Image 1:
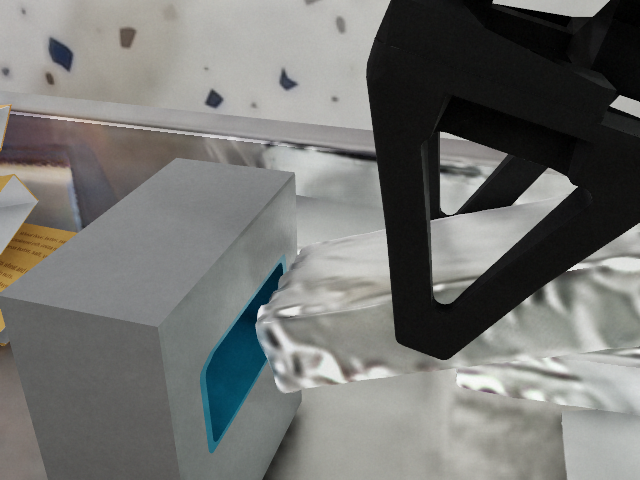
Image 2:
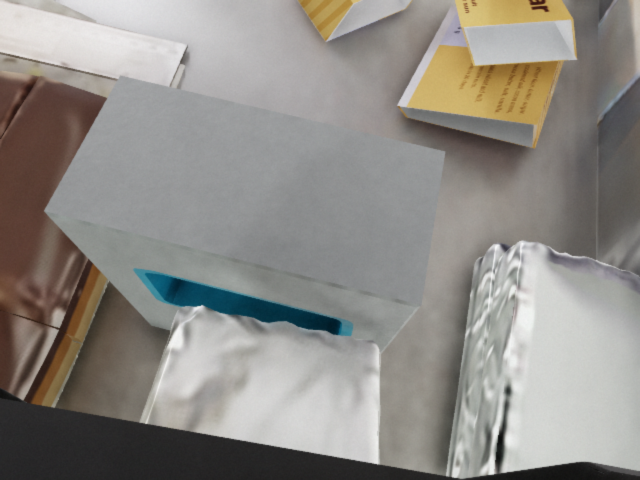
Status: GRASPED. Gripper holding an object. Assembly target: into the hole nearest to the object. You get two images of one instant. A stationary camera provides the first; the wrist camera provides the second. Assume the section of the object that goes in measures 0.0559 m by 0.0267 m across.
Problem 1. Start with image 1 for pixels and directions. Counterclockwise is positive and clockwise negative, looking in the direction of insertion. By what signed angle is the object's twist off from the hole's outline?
-6.3°
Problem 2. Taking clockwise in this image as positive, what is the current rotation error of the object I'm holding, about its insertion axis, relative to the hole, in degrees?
+6.3°
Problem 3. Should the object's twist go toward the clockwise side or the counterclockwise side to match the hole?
counterclockwise
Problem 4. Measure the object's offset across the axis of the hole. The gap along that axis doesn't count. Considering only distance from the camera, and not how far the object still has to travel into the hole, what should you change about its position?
Move it closer to the camera
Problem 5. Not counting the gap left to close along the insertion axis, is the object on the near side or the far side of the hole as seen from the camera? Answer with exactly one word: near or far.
far
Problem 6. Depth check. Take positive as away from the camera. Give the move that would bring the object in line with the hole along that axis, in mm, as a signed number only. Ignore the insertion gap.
-6.2
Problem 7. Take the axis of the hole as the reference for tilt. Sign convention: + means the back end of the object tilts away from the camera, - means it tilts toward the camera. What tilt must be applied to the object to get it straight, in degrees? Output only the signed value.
+6.0
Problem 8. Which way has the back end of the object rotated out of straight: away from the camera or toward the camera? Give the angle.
Toward the camera, 6.0°
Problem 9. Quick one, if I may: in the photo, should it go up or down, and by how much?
Down, 11.6 mm
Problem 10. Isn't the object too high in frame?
Yes
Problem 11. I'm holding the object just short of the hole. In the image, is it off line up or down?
up
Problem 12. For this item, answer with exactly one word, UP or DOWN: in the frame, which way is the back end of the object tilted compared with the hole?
UP
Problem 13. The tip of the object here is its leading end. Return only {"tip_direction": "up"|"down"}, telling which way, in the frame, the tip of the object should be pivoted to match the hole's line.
{"tip_direction": "up"}
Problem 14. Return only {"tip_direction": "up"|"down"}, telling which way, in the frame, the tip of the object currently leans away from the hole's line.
{"tip_direction": "down"}
